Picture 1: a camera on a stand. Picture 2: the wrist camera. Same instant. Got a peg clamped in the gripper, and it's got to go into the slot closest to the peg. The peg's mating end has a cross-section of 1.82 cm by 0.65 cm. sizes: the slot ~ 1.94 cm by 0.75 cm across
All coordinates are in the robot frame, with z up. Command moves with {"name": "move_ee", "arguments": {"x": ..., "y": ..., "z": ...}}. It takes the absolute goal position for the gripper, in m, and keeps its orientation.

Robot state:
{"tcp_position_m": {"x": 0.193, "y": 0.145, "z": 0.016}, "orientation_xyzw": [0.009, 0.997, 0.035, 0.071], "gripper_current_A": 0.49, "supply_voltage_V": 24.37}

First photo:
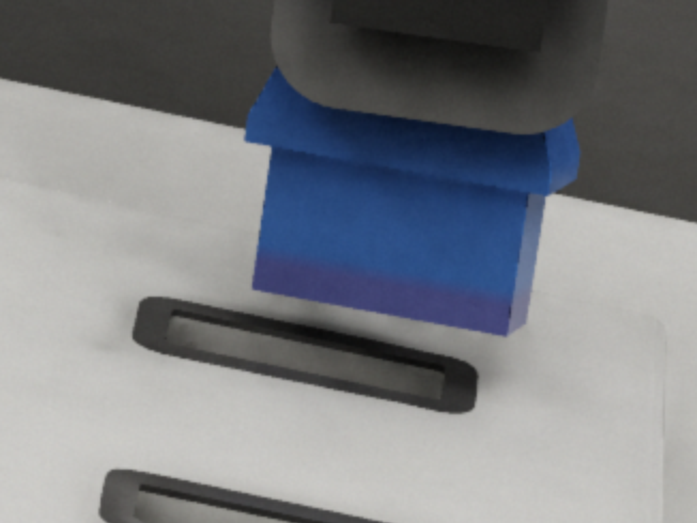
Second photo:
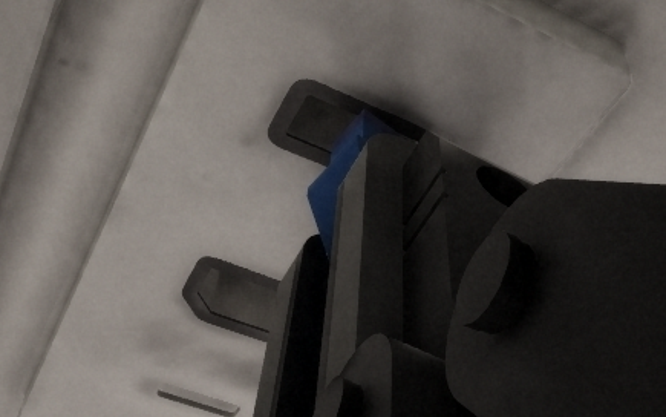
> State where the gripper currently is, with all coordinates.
{"x": 0.193, "y": 0.145, "z": 0.016}

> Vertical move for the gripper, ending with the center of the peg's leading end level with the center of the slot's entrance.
{"name": "move_ee", "arguments": {"x": 0.193, "y": 0.145, "z": 0.012}}
